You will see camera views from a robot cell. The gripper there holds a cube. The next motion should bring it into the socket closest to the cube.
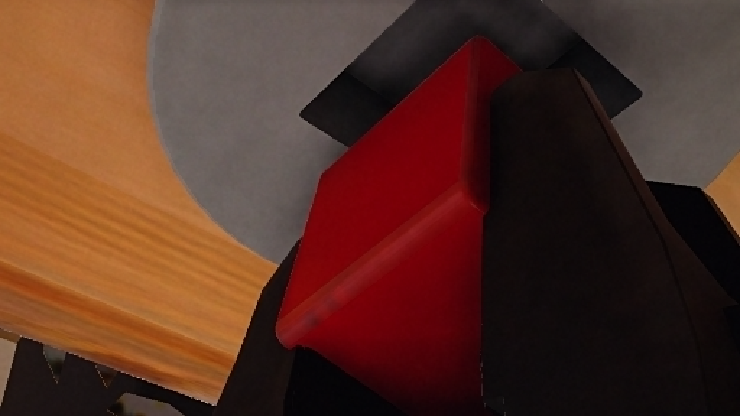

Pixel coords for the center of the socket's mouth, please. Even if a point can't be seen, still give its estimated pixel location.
[472, 104]

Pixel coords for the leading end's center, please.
[481, 175]

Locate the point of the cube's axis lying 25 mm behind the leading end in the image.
[474, 323]

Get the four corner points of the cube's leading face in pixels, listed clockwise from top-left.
[320, 169], [476, 27], [651, 182], [485, 292]

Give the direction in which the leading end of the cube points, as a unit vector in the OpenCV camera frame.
[0.13, -0.64, 0.76]

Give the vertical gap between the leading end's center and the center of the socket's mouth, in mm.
8 mm

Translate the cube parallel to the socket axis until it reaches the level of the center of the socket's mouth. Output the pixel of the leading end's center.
[472, 136]

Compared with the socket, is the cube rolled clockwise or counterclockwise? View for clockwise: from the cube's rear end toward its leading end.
counterclockwise

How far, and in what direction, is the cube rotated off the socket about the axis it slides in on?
2 degrees counterclockwise

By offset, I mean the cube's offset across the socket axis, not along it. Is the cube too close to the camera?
No.

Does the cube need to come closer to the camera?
Yes.

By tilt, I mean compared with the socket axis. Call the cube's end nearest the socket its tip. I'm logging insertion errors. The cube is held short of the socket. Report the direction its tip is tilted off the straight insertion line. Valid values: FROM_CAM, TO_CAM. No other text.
FROM_CAM

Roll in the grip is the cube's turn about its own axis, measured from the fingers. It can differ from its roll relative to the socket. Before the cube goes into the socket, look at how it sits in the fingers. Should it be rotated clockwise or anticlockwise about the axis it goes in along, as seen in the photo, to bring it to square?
It should be rotated clockwise.

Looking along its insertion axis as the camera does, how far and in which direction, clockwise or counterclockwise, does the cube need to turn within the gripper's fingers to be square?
It needs to turn 2° clockwise in the fingers.
